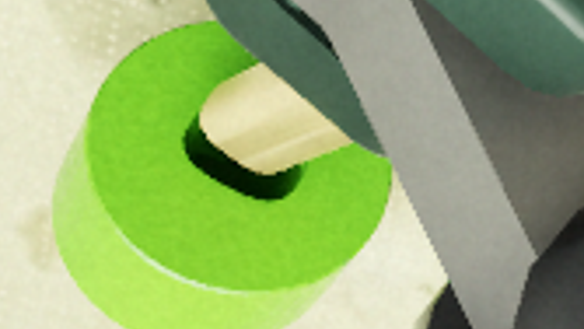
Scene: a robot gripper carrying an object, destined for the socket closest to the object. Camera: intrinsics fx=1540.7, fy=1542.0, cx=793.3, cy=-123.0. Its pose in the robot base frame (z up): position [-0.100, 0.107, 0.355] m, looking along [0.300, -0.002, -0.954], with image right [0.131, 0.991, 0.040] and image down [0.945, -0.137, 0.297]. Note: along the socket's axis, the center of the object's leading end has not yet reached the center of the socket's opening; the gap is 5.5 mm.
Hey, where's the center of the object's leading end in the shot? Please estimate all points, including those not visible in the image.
(251, 126)

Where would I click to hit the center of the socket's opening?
(247, 149)

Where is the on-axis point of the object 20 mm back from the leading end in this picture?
(294, 107)

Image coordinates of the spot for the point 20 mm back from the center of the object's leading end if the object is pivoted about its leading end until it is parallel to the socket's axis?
(281, 80)

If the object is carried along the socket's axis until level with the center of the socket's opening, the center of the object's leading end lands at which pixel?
(243, 138)

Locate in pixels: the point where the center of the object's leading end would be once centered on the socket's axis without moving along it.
(255, 137)

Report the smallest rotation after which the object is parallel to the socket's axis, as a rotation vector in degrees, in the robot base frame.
[-2, -12, 13]

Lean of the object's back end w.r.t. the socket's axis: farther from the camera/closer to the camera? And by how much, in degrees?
closer, 10.0°

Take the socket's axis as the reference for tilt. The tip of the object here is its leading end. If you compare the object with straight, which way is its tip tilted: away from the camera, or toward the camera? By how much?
Away from the camera, 10.0 degrees

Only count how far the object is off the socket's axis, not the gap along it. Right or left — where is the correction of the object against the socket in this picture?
Right

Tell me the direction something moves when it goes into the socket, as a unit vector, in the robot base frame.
[0.66, -0.60, -0.45]

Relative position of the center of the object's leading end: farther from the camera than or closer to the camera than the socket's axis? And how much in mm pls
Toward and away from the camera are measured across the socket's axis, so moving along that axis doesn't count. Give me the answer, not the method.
farther, 2 mm

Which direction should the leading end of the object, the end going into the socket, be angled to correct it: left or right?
right

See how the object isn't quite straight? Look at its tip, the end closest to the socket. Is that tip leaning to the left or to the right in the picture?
Left

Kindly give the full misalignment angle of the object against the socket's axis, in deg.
17.6°
